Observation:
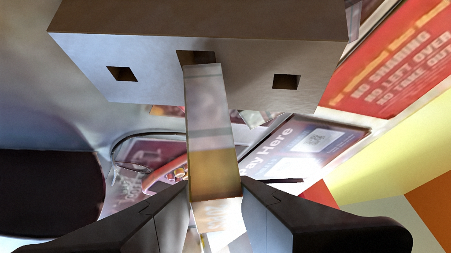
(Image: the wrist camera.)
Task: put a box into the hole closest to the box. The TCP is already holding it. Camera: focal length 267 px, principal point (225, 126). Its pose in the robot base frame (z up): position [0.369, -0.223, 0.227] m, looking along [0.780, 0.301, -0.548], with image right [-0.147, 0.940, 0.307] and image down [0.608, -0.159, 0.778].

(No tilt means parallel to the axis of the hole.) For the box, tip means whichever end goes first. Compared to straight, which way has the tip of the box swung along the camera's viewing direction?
Away from the camera

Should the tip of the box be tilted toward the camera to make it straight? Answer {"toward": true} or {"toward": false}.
{"toward": true}

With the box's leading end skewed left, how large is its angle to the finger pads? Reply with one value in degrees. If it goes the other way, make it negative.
3.2

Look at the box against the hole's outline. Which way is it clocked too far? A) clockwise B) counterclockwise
A

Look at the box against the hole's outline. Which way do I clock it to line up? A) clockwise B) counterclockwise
B

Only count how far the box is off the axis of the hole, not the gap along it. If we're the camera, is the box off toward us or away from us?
away from us

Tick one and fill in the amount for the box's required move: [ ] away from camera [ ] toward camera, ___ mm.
Toward camera, 2 mm

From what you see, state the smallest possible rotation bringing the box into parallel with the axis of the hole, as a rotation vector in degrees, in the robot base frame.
[12, 11, 2]

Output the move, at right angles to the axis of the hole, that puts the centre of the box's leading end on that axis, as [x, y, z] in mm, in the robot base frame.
[-2.3, -3.4, -0.8]

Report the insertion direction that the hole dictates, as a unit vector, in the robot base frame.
[-0.22, 0.37, -0.90]

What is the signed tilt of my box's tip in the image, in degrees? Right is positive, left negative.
-11.4°
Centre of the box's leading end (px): (203, 94)
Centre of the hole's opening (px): (201, 78)
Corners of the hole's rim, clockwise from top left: (175, 49), (214, 51), (221, 99), (191, 98)
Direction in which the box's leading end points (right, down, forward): [-0.12, -0.81, 0.57]
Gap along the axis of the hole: 11 mm
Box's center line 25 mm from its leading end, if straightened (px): (198, 126)
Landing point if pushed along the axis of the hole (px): (206, 80)
